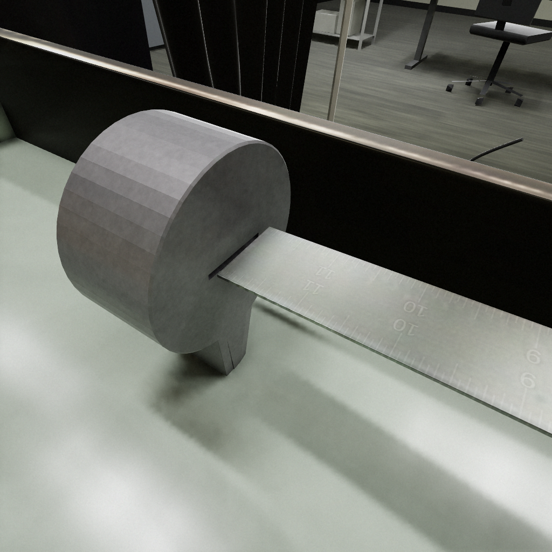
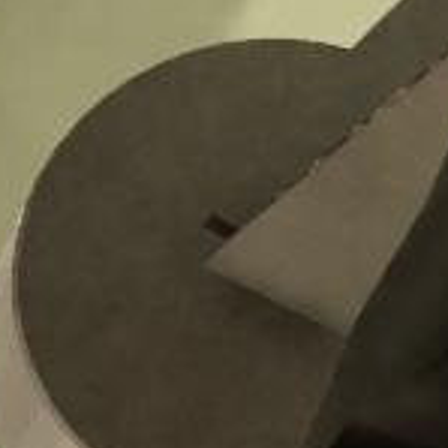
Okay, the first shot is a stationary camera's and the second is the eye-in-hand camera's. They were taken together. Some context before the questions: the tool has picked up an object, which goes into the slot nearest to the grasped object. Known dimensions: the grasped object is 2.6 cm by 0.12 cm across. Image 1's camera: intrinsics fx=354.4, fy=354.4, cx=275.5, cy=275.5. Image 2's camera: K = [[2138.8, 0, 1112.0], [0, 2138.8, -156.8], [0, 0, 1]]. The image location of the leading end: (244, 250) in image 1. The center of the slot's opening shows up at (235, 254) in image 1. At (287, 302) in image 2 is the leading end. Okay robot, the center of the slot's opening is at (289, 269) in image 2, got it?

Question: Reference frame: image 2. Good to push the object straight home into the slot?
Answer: Not yet. Swing the object's rear end 7.0° toward the top of the picture, pivoting on its leading end. Turn it 5.8° clockwise, as seen from its rear end. Shift the object 6.6 mm toward the top of the picture. Then guide it straight in.
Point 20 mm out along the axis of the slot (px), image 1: (287, 279)
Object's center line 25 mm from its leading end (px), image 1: (315, 279)
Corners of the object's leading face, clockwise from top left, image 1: (216, 274), (269, 226), (269, 228), (217, 277)
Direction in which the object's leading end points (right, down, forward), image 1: [-0.82, -0.35, 0.46]
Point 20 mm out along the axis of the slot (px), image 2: (323, 228)
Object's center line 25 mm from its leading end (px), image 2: (329, 274)
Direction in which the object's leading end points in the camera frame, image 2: [-0.53, 0.32, 0.79]
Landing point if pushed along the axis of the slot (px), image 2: (278, 312)
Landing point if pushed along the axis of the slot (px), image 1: (230, 243)

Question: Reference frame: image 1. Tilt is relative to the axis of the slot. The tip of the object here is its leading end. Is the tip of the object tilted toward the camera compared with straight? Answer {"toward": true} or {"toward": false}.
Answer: {"toward": false}

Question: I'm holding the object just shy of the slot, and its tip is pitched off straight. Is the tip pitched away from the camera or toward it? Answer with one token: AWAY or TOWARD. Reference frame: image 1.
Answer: AWAY
